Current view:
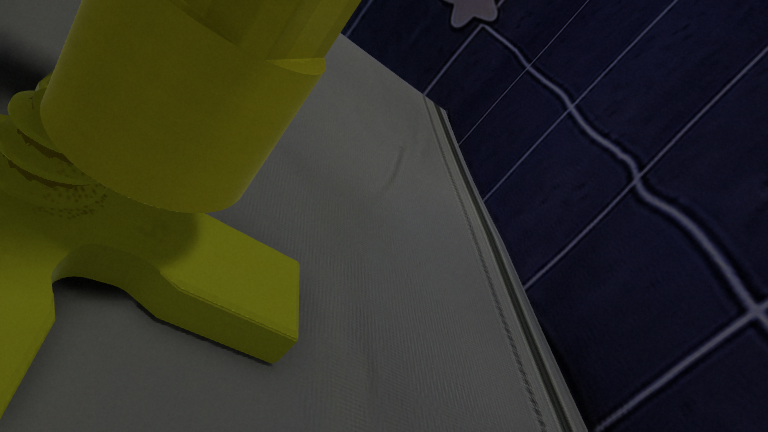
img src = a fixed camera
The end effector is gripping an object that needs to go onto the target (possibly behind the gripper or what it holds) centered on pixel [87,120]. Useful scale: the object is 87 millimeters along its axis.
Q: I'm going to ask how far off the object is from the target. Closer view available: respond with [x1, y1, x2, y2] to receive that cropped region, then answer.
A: [40, 0, 360, 320]
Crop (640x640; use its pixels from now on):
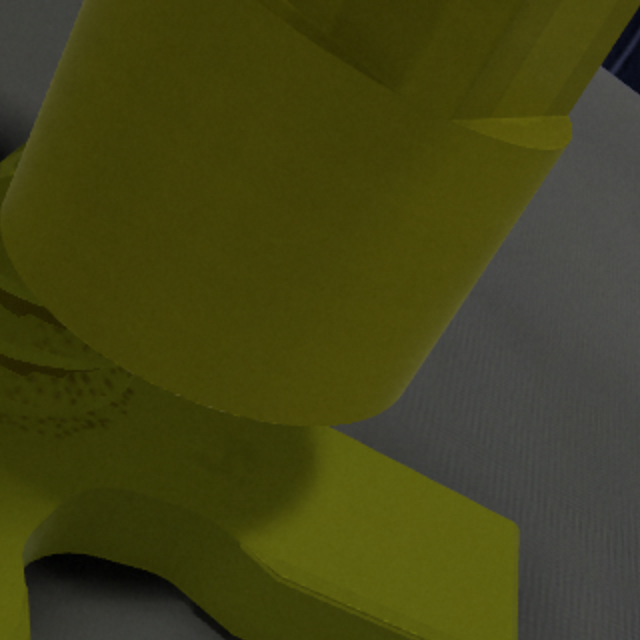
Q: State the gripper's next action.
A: Tilt the object's back end 4° right, pivoting on its bottom. Shift the object 12.6 mm left. Then push it straight on.
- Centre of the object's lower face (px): (227, 290)
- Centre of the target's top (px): (94, 240)
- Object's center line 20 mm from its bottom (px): (311, 134)
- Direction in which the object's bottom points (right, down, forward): [-0.59, 0.70, 0.40]
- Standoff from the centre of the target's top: 2.4 mm
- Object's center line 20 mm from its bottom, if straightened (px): (323, 141)
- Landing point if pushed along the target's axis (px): (217, 306)
